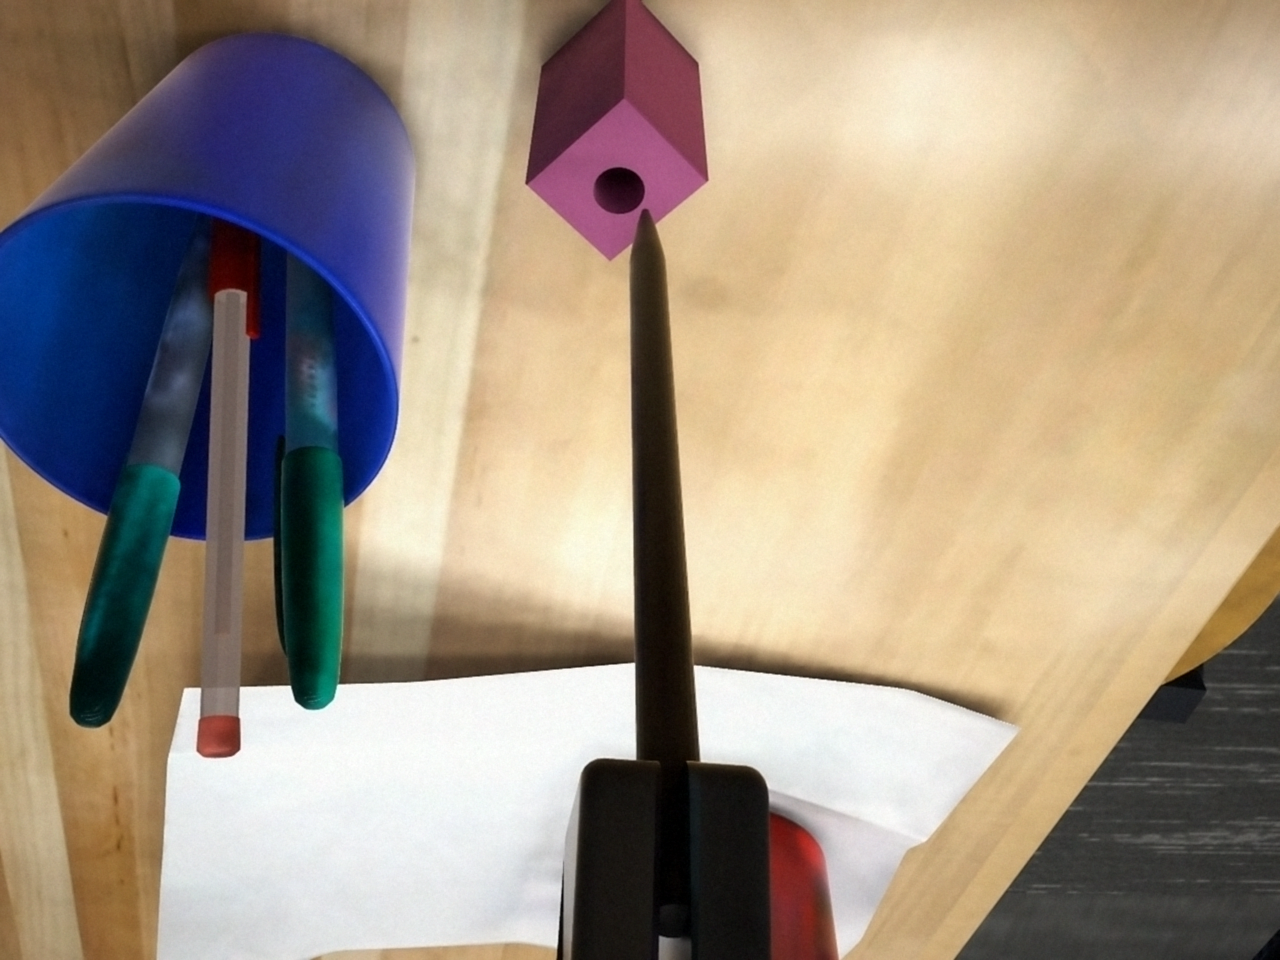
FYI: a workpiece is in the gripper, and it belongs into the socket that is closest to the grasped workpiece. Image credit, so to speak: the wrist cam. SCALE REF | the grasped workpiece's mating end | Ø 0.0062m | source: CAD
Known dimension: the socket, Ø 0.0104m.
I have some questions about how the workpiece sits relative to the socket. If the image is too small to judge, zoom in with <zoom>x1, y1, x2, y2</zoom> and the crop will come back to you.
<zoom>520, 0, 860, 340</zoom>
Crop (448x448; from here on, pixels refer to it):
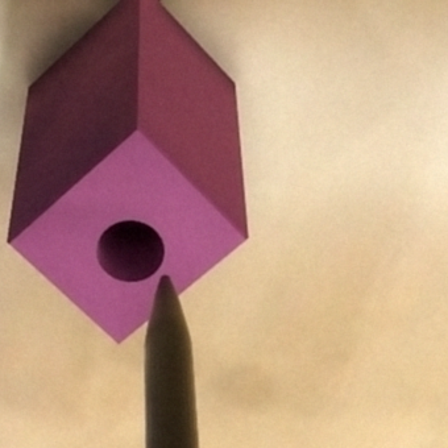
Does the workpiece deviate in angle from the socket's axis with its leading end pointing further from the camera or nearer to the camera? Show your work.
Leading end at (165, 280)
30 mm back along its center line: (169, 376)
If it were straight, that would be at (166, 401)
The difference has a component of 23.7 px nearer to the camera
At about 6.88 px/mm, that's 23.7 / 6.88 = 3.4 mm
Its tail end leans asin(3.4 / 30) = 7° that way, so its leading end points further from the camera
=> further
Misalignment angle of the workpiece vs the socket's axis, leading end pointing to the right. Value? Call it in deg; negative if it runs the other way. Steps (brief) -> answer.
Leading end at (165, 280)
30 mm back along its center line: (169, 376)
If it were straight, that would be at (166, 401)
The difference has a component of 2.9 px to the right
At about 8.11 px/mm, that's 2.9 / 8.11 = 0.4 mm
Its tail end leans asin(0.4 / 30) = 1° that way, so its leading end points to the left
=> -1
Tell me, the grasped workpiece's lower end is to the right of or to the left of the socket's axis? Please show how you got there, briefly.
Leading end at (165, 280), socket at (130, 251)
Gap along the axis ≈ 25.5 mm
Pushed straight in, it lands at (164, 194)
Its miss has a component of 33.7 px to the right
Scale that way ≈ 6.64 px/mm
Offset = 33.7 / 6.64 = 5.1 mm
=> right
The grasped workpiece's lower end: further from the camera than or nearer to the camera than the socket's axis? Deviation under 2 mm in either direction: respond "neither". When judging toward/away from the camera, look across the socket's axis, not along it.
nearer
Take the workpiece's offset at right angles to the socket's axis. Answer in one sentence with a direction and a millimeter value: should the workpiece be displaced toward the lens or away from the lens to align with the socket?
It should be displaced 9.5 mm away from the lens.
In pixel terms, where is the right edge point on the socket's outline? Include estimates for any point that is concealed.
(164, 252)
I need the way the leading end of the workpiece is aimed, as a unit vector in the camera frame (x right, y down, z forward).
[-0.01, -0.57, 0.82]
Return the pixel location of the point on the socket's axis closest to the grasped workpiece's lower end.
(128, 339)
